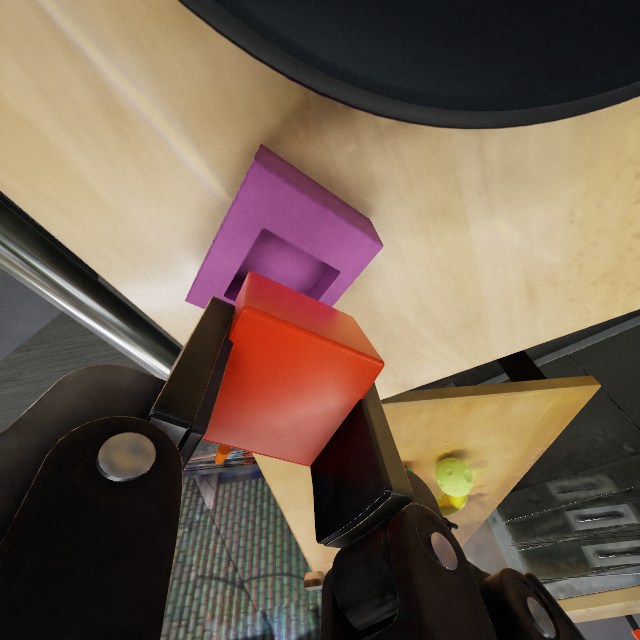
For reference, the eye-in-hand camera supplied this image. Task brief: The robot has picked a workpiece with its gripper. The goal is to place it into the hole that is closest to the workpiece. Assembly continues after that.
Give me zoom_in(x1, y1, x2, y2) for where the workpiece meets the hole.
zoom_in(80, 120, 460, 500)
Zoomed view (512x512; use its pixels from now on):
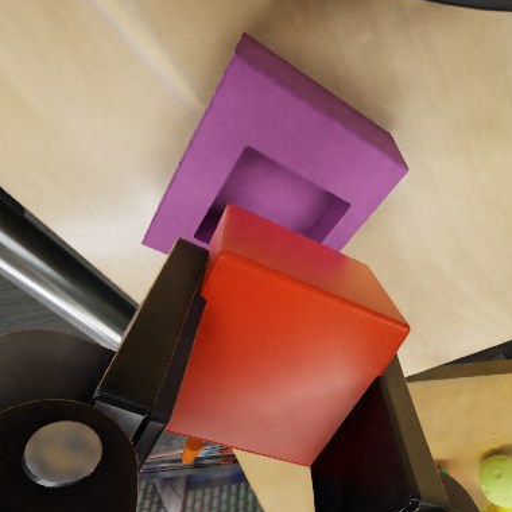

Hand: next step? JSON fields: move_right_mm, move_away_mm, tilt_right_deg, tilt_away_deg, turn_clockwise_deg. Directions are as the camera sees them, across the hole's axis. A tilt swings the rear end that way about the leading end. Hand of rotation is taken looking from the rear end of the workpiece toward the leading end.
{"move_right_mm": -0.3, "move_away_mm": 3.4, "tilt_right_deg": -4, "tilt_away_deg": 16, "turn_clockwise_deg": 4}

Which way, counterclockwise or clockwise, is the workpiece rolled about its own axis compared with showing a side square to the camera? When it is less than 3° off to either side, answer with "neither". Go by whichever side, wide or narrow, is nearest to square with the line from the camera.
Clockwise

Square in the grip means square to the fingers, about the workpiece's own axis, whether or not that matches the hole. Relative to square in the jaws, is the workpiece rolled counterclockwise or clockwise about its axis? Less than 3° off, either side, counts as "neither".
Counterclockwise

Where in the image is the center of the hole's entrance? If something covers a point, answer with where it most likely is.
(271, 221)

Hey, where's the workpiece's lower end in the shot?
(269, 299)

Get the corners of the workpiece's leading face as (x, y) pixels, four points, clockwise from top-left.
(229, 200), (369, 265), (301, 379), (166, 335)

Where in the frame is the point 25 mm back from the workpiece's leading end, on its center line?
(276, 370)

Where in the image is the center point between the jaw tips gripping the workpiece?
(272, 318)

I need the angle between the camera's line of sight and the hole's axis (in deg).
33°

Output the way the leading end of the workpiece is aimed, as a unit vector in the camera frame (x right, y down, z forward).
[-0.17, -0.40, 0.90]

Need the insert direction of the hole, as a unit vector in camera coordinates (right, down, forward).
[-0.07, -0.64, 0.77]

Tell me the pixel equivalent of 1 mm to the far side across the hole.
2.9

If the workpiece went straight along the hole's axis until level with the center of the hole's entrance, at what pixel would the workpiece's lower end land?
(272, 211)
